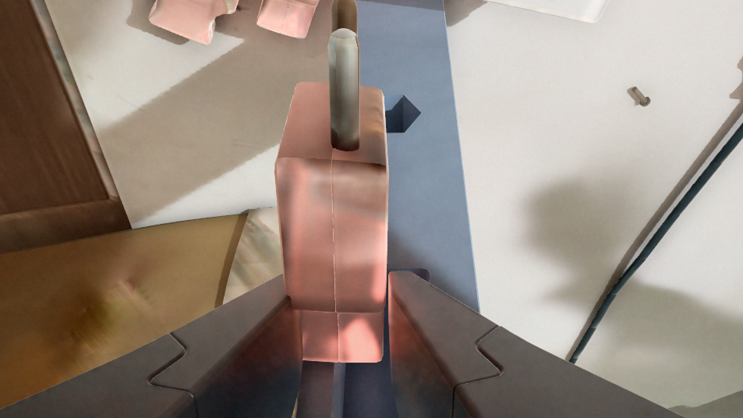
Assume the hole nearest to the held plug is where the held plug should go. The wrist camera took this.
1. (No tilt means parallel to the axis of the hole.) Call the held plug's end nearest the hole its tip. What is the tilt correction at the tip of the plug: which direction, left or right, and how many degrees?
Right, 4°
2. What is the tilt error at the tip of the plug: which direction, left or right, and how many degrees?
Left, 4°
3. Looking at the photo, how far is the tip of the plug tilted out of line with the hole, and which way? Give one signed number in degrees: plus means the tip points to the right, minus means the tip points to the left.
-4°
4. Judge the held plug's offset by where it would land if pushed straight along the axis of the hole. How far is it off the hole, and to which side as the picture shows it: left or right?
7.9 mm to the left
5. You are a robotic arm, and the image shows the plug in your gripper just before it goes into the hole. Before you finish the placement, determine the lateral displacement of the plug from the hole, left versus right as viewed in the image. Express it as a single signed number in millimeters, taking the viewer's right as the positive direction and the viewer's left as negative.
-7.9 mm
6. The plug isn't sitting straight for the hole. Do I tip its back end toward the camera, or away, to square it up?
Toward
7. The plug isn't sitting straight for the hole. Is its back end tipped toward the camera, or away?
Away
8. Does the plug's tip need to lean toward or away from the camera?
It needs to lean away from the camera.
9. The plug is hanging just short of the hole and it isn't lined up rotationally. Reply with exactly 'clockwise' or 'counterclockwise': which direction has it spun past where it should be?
counterclockwise
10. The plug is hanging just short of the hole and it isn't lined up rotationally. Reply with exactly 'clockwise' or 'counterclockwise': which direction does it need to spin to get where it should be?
clockwise
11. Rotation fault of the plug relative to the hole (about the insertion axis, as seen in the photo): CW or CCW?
CCW
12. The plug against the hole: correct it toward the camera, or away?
toward the camera
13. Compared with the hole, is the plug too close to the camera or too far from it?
Too far
